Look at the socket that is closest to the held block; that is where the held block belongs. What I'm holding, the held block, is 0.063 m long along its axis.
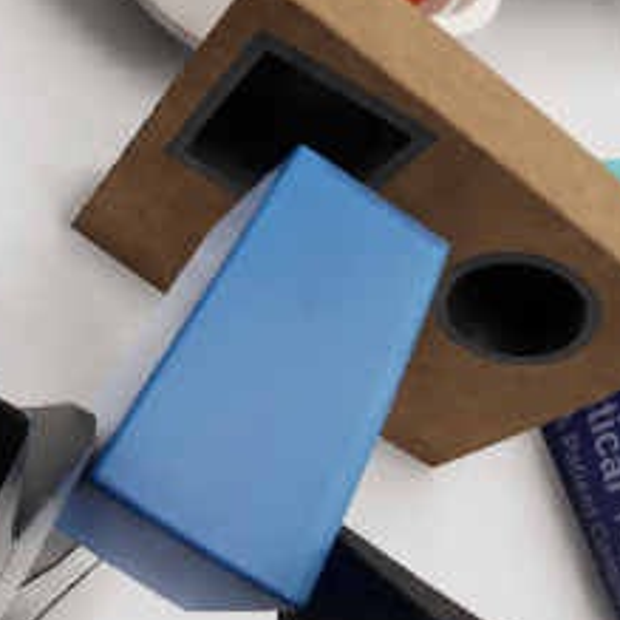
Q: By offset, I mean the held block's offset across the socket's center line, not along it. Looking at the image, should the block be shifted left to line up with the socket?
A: Yes
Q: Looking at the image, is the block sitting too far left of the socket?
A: No
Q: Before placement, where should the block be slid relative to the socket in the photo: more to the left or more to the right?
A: It should be slid more to the left.
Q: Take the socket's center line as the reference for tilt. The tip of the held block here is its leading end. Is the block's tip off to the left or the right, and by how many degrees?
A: The right, 4°
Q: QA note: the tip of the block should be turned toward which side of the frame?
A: Left
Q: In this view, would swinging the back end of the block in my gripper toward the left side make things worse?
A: Yes
